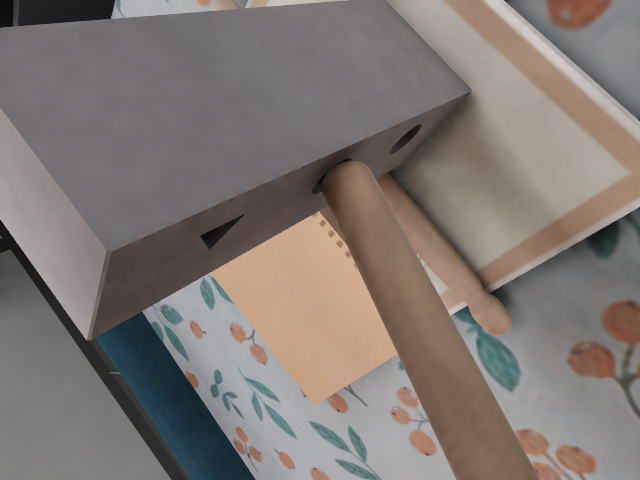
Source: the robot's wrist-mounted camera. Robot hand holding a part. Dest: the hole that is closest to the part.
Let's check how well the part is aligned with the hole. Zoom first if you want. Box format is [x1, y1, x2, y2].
[280, 80, 540, 340]
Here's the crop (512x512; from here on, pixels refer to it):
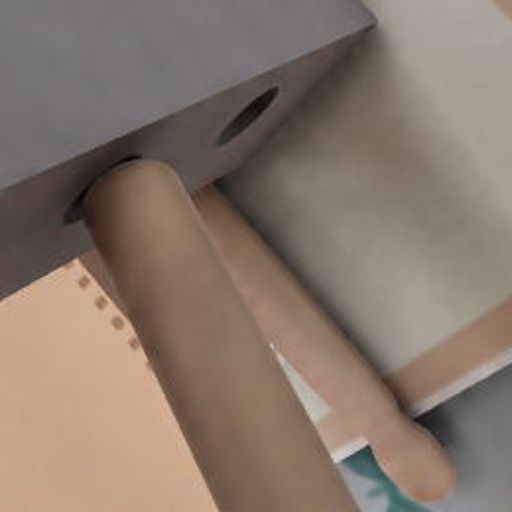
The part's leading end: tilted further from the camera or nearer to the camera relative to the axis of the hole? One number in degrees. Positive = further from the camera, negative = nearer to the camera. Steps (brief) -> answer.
If it were straight, the part would be seen about 77° from end-on
It's seen about 56° from end-on
Its back end leans 77 - 56 = 21° nearer to the camera, so its leading end points further from the camera
So: 21
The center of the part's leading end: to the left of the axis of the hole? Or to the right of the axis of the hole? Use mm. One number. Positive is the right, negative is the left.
3.4
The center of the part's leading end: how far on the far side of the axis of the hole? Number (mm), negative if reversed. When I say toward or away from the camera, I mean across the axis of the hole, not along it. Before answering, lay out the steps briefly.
Leading end at (121, 181), hole at (102, 190)
Gap along the axis ≈ 2.7 mm
Pushed straight in, it lands at (110, 168)
Its miss has a component of 10.7 px nearer to the camera
Scale that way ≈ 1.43 px/mm
Offset = 10.7 / 1.43 = 7.5 mm
So: -7.5
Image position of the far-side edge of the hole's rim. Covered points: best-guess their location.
(109, 198)
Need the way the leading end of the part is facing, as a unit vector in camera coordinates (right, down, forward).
[-0.35, -0.81, 0.47]
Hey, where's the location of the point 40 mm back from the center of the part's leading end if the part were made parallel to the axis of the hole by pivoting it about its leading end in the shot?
(287, 370)
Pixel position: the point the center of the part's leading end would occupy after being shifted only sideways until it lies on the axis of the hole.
(112, 202)
